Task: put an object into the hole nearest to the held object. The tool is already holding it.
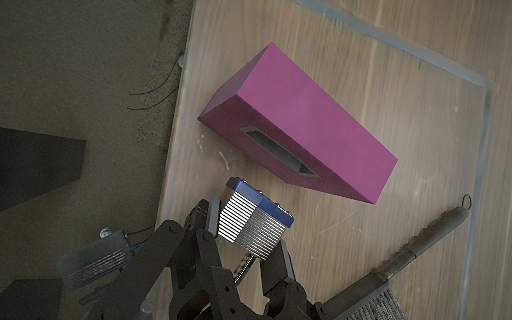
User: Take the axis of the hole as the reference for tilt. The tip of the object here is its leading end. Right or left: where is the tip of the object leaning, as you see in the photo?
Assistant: right
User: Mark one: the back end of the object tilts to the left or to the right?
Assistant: left
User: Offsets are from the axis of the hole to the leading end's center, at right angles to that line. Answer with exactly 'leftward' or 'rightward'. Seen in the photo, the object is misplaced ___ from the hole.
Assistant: rightward
